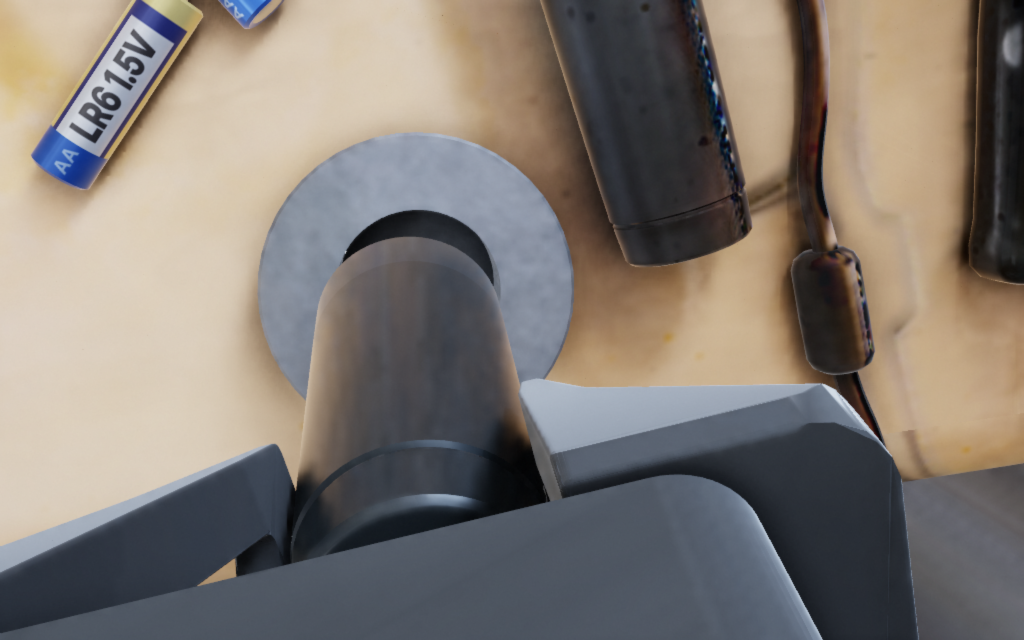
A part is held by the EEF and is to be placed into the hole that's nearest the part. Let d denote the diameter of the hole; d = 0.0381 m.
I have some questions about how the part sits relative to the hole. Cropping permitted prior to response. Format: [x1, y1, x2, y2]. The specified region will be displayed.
[200, 120, 640, 560]
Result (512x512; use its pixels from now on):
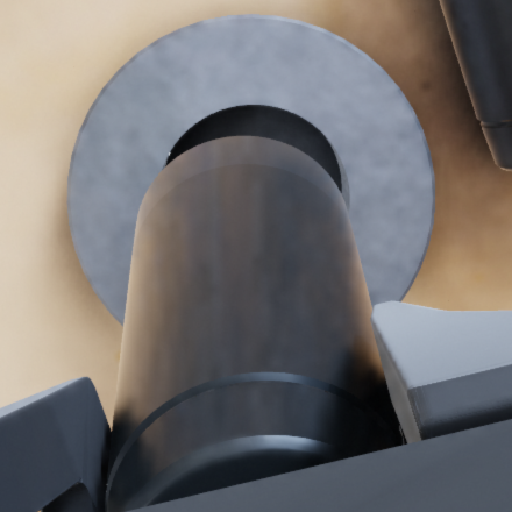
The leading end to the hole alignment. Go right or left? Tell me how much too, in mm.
2.3 mm right
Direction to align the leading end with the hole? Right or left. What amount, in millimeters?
2.3 mm right
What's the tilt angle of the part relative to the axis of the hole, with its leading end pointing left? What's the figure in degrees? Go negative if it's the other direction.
1
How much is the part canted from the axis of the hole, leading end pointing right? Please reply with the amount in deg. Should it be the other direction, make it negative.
-1
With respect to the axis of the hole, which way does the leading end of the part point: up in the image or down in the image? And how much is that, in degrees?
13° up
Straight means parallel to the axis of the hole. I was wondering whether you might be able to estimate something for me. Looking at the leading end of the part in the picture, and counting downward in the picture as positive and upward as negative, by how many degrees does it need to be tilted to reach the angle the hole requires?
+13°
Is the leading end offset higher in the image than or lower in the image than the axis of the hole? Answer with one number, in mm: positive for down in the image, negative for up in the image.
0.5
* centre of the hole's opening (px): [254, 201]
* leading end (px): [244, 236]
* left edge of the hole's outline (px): [156, 202]
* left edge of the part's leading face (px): [135, 238]
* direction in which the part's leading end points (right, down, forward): [-0.12, -0.39, 0.92]
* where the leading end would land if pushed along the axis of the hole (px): [242, 203]
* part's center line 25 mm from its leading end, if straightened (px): [245, 264]
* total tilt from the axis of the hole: 13°
